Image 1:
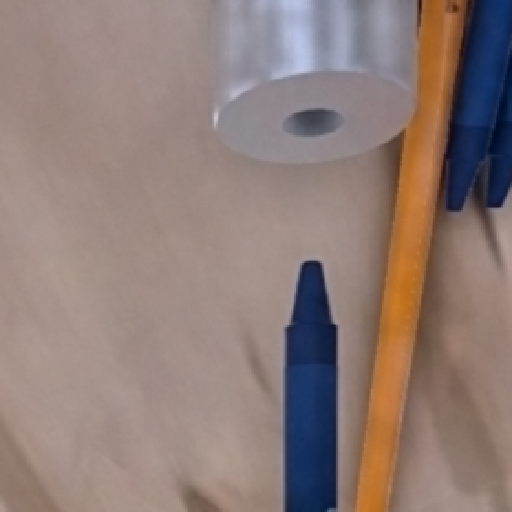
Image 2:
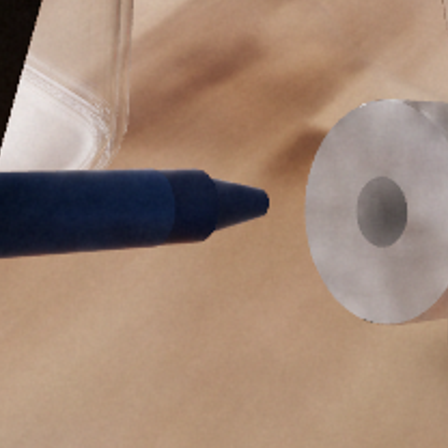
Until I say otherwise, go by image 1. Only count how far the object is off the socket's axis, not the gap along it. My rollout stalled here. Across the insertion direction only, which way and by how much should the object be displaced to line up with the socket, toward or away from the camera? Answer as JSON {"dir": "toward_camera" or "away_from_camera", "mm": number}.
{"dir": "away_from_camera", "mm": 1.6}
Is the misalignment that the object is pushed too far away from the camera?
No
